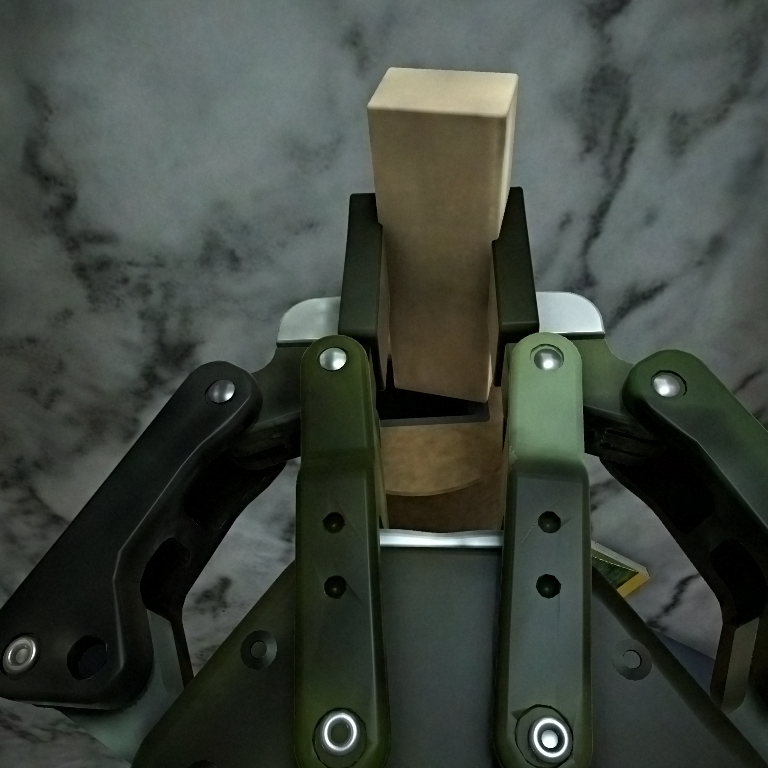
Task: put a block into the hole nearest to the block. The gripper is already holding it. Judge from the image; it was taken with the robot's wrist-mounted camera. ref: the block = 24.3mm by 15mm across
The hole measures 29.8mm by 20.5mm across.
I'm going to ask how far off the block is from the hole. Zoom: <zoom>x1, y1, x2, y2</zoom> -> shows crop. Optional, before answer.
<zoom>230, 0, 660, 430</zoom>
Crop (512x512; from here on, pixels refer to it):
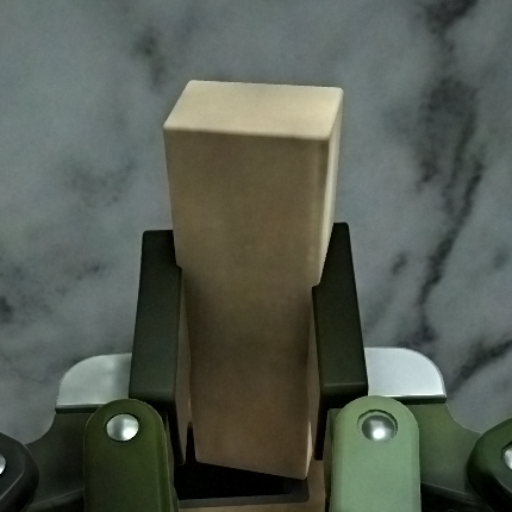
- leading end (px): (257, 446)
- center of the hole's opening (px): (221, 461)
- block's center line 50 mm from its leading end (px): (255, 257)
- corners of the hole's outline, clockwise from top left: (156, 431), (284, 423), (292, 493), (154, 501)
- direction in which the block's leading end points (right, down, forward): [0.08, 0.64, 0.76]
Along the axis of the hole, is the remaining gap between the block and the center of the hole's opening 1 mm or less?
no
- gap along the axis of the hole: 3.0 mm
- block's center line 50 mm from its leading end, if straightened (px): (254, 257)
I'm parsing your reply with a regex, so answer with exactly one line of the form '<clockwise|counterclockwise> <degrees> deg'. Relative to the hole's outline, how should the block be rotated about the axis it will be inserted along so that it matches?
counterclockwise 16 deg
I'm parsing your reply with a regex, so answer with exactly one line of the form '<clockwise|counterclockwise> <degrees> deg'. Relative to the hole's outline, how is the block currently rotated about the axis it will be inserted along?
clockwise 16 deg
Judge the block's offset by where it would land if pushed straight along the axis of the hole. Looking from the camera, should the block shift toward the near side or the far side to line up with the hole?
Near side
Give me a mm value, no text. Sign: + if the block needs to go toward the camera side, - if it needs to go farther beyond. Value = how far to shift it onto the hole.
1.3
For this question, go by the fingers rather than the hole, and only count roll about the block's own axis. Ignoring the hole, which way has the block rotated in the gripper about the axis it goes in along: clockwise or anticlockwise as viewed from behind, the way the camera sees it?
clockwise
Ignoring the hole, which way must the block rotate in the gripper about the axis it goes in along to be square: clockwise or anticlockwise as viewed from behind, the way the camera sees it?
anticlockwise
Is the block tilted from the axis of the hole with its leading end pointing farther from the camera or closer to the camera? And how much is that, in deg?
0 degrees
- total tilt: 0 degrees
